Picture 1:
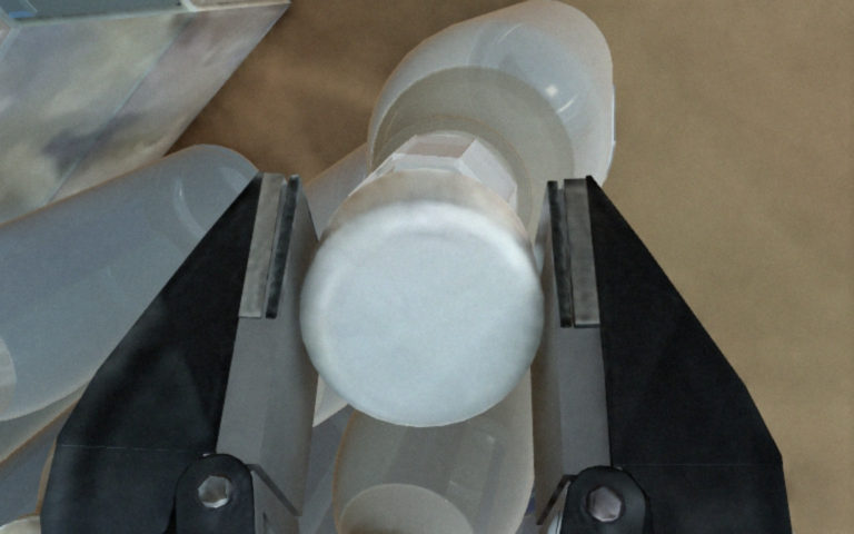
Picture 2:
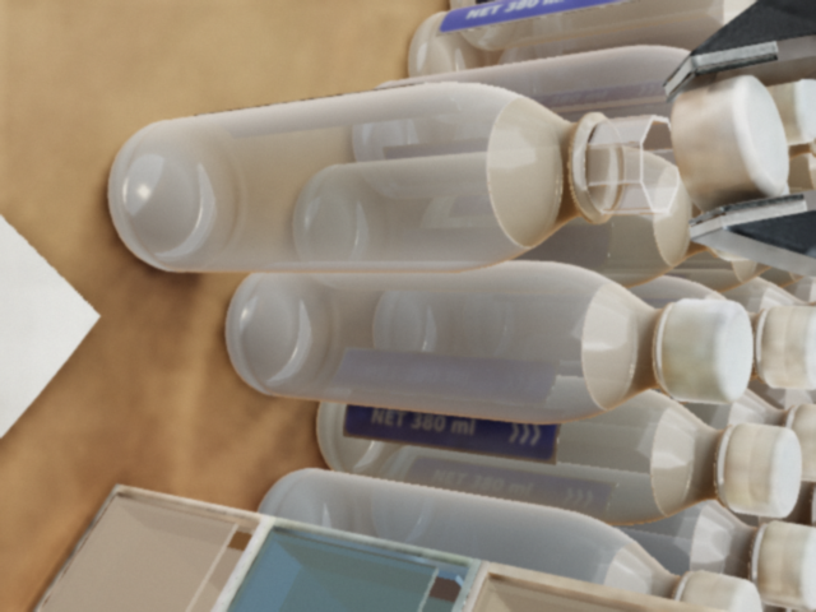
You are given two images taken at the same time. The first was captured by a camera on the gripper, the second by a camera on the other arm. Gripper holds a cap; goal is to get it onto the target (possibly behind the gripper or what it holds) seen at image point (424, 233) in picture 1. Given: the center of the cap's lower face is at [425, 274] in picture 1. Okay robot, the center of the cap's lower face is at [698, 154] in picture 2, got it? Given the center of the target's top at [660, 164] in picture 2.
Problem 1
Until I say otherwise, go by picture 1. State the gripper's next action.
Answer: Swing the cap's rear end 11° left, pivoting on its leading end. Shift the cap 2.1 mm left and 3.1 mm toward the top of the picture. Then guide it straight on.
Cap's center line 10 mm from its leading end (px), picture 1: [422, 300]
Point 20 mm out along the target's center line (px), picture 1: [390, 282]
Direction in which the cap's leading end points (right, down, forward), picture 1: [0.03, -0.35, 0.94]
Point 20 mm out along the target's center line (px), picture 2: [737, 159]
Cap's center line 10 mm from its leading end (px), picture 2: [736, 143]
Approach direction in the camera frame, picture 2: [-0.80, -0.02, 0.60]
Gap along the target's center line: 8.9 mm
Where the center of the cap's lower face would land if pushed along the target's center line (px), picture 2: [665, 156]
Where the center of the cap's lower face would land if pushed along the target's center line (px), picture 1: [438, 253]

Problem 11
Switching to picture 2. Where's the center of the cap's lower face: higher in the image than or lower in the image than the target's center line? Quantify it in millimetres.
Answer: 1.9 mm higher

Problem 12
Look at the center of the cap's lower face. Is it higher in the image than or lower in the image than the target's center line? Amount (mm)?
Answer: 1.9 mm higher

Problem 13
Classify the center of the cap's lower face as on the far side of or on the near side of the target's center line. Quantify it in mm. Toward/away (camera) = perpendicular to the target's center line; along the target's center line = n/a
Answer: 3.3 mm to the far side

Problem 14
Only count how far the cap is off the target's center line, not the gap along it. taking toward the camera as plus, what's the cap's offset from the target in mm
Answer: -3.3 mm
